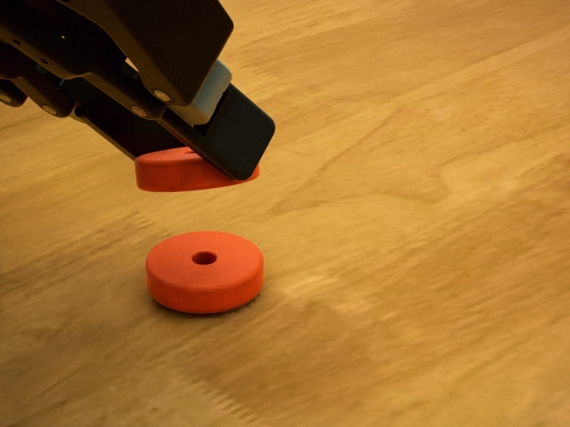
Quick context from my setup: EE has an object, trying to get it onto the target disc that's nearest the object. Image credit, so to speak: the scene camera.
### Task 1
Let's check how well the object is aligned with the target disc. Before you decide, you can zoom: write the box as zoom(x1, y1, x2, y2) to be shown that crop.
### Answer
zoom(50, 110, 350, 410)
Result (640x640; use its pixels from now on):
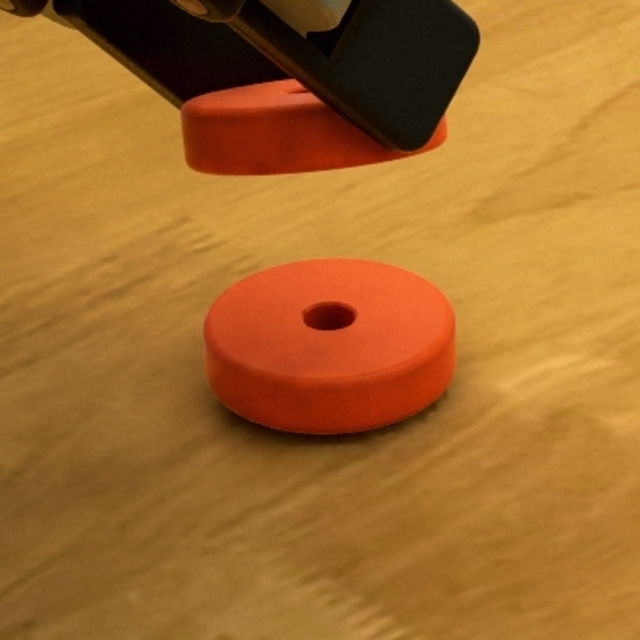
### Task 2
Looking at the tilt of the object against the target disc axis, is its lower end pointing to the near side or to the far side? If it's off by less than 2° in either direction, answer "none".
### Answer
Near side
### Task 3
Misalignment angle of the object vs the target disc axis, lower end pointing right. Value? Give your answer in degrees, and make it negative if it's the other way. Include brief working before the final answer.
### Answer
Lower end at (317, 156)
10 mm back along its center line: (310, 86)
If it were straight, that would be at (315, 93)
The difference has a component of 4.4 px left
At about 7.06 px/mm, that's 4.4 / 7.06 = 0.6 mm
Its top leans asin(0.6 / 10) = 3° that way, so its lower end points right
Answer: 3
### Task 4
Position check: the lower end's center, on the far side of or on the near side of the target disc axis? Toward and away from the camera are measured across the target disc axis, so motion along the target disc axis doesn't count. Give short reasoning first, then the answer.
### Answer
Lower end at (317, 156), target disc at (329, 315)
Gap along the axis ≈ 30.5 mm
Pushed straight on, it lands at (325, 340)
Its miss has a component of 24.3 px to the near side
Scale that way ≈ 3.41 px/mm
Offset = 24.3 / 3.41 = 7.1 mm
Answer: Near side
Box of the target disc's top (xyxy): [203, 254, 455, 381]
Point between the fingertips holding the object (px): (359, 99)
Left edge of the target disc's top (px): (202, 321)
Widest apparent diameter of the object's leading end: 264 px
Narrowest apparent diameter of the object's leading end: 33 px
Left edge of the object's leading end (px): (186, 169)
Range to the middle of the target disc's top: 51.2 cm
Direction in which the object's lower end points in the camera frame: [0.10, 0.98, 0.15]
